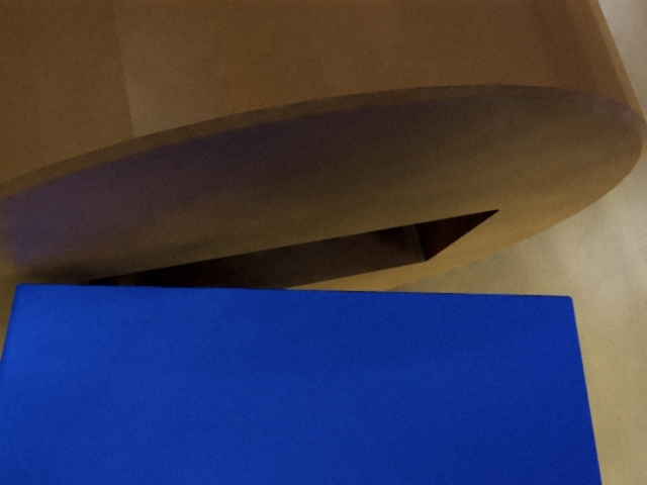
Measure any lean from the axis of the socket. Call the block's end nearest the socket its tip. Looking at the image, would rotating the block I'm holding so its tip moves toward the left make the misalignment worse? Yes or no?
No
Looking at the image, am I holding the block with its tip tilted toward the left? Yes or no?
No
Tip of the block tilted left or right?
Right
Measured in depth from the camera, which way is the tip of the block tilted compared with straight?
Away from the camera
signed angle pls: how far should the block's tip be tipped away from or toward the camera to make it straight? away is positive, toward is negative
-8°
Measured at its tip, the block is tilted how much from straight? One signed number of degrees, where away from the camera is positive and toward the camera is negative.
+8°
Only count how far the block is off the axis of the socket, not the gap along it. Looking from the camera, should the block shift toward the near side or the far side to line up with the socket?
Far side
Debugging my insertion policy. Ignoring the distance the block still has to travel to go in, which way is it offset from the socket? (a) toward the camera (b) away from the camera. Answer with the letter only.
a
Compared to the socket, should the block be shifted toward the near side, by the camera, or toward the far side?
Toward the far side, 13.7 mm.
